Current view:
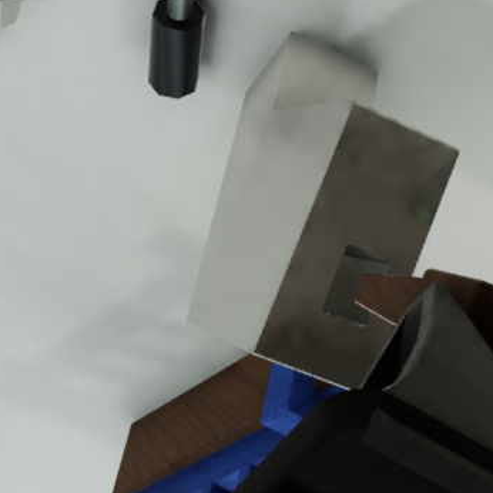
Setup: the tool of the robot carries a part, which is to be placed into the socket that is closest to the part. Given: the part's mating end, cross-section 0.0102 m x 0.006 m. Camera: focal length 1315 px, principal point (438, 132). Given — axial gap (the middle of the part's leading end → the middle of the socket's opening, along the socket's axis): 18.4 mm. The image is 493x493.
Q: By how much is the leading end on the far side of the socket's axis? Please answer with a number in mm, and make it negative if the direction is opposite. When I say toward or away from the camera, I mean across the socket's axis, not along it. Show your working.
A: Leading end at (371, 292), socket at (356, 286)
Gap along the axis ≈ 18.4 mm
Pushed straight in, it lands at (339, 283)
Its miss has a component of 17.0 px to the near side
Scale that way ≈ 4.82 px/mm
Offset = 17.0 / 4.82 = 3.5 mm
So: -3.5
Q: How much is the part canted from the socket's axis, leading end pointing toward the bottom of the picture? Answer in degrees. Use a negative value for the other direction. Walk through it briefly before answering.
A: Leading end at (371, 292)
50 mm back along its center line: (490, 328)
If it were straight, that would be at (489, 322)
The difference has a component of 6.1 px toward the bottom of the picture
At about 6.87 px/mm, that's 6.1 / 6.87 = 0.9 mm
Its back end leans asin(0.9 / 50) = 1° that way, so its leading end points toward the top of the picture
So: -1
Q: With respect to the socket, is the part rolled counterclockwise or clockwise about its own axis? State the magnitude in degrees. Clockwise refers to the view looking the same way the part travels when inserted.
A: counterclockwise, 1°
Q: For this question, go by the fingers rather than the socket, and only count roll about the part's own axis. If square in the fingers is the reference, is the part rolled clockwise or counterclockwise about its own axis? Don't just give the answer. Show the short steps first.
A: Across its leading end, its midline runs from (366, 306) to (377, 277)
Square in the fingers, that would run from (364, 305) to (379, 278)
So it's rolled about 11° counterclockwise
So: counterclockwise
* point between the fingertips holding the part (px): (482, 329)
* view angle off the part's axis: 21°
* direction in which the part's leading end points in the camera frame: [-0.39, 0.00, 0.92]
